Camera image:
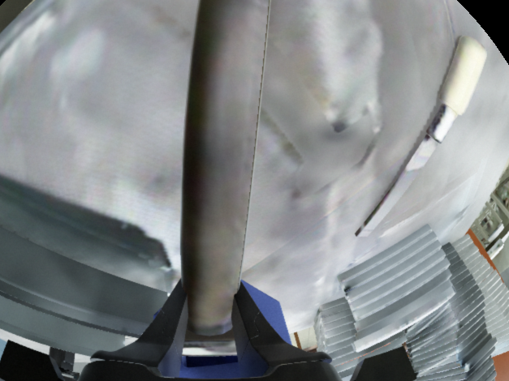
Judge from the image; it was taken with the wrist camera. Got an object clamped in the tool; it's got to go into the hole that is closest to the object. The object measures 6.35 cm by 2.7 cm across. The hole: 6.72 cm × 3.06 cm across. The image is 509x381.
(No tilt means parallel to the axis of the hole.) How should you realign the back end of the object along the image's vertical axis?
Tilt it down

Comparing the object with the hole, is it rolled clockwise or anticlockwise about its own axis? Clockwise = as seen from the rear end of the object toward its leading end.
clockwise

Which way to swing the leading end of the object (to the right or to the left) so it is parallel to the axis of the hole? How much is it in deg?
right, 0.4°

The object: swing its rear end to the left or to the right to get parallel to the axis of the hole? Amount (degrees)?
left, 0.4°

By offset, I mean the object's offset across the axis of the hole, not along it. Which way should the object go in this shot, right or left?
It should go right.
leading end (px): [216, 342]
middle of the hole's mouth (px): [223, 345]
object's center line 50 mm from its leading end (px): [218, 303]
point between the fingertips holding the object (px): [206, 278]
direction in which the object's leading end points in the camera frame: [-0.07, 0.83, 0.55]
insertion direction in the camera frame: [-0.07, 0.69, 0.72]

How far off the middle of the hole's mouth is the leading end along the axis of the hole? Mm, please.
Can't tell exactly when looking along the axis: roughly 0 to 10 mm. A look from the side would settle it.
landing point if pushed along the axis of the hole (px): [216, 344]
